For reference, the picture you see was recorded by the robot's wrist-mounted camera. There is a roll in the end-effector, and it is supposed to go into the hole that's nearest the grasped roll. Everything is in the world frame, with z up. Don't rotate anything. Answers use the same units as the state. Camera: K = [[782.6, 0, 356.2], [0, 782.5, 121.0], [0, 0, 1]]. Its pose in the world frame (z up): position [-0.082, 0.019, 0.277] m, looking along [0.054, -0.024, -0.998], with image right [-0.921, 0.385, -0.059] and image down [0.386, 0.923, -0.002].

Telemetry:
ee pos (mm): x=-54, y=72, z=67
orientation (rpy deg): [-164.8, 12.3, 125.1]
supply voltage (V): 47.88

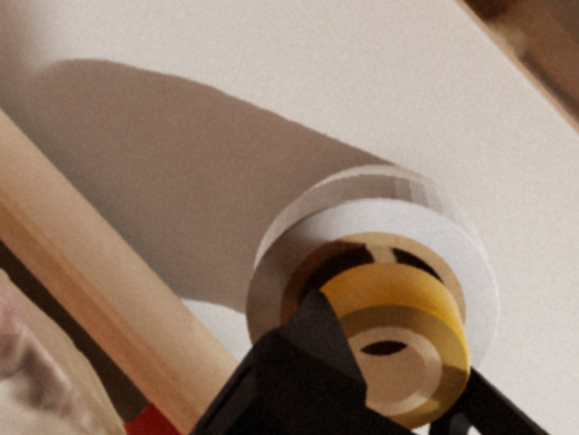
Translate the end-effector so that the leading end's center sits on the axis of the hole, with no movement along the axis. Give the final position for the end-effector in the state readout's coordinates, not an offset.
x=-52, y=71, z=67
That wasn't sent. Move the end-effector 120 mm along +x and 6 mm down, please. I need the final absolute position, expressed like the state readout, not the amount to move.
x=66, y=72, z=61
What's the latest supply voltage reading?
47.88 V
